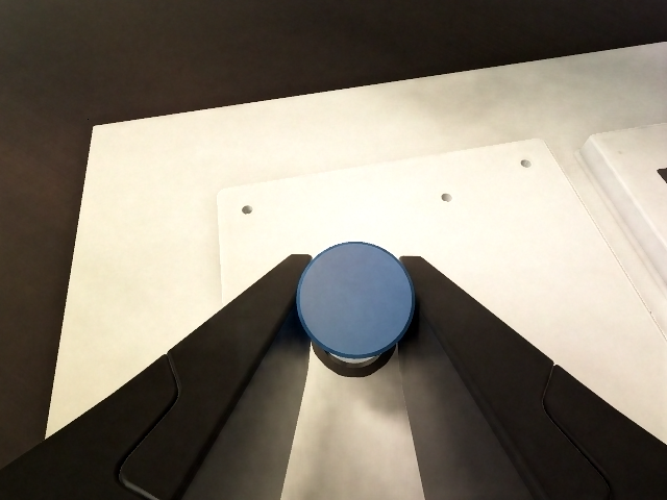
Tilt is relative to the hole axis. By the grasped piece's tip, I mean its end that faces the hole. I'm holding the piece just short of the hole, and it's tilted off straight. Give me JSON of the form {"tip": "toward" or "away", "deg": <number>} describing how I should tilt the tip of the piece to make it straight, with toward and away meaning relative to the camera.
{"tip": "toward", "deg": 14}

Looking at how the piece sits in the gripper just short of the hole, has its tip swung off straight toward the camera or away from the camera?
Its tip has swung 14° away from the camera.
